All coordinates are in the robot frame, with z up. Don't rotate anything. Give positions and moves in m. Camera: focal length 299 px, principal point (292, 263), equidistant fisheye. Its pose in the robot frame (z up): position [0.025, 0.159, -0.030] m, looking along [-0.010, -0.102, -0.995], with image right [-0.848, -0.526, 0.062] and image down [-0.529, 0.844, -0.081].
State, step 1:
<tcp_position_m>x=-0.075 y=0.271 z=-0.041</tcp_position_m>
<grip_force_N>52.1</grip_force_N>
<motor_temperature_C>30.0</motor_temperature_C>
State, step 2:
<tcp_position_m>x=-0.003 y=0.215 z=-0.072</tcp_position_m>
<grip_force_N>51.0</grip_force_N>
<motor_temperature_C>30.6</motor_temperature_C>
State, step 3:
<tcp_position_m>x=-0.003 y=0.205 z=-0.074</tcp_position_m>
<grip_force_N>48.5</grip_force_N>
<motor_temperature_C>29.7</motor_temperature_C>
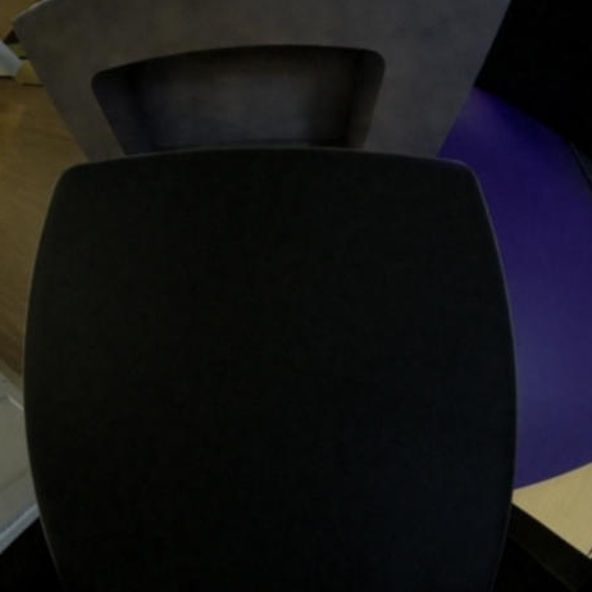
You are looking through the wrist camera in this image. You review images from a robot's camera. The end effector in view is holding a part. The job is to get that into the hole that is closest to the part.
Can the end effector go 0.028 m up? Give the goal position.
x=-0.003 y=0.205 z=-0.046

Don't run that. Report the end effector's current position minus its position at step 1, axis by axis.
x=0.072 y=-0.066 z=-0.033
